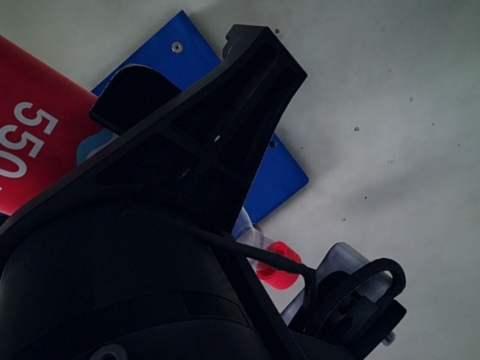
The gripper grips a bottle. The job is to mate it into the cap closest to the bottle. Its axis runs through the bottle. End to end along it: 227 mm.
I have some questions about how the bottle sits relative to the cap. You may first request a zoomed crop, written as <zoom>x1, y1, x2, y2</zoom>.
<zoom>230, 200, 330, 300</zoom>
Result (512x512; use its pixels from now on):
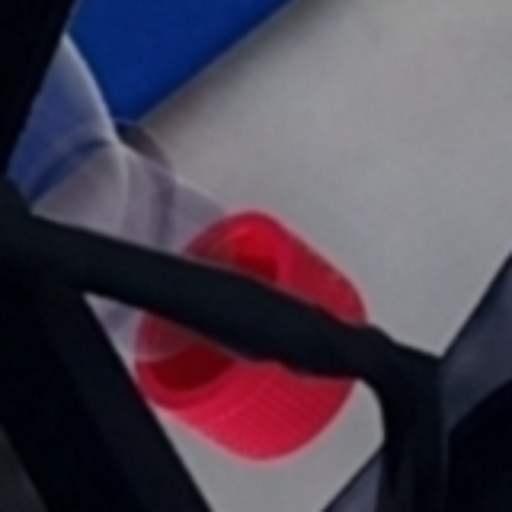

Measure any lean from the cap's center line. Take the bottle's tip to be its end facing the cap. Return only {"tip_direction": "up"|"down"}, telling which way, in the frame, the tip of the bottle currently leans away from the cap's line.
{"tip_direction": "up"}

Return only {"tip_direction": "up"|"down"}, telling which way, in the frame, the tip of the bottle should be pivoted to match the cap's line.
{"tip_direction": "down"}

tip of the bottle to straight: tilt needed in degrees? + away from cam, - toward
-14°

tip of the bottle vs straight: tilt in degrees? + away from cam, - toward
+14°

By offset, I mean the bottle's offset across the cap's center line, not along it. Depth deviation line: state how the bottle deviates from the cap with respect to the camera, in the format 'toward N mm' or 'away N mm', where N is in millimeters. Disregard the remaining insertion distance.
toward 1.7 mm
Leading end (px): [164, 271]
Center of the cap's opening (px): [210, 307]
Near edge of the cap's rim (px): [254, 339]
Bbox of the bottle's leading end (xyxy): [98, 186, 235, 361]
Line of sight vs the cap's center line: 57°
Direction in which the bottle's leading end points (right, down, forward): [0.69, 0.46, 0.56]
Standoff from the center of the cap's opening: 10.7 mm
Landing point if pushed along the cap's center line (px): [217, 309]
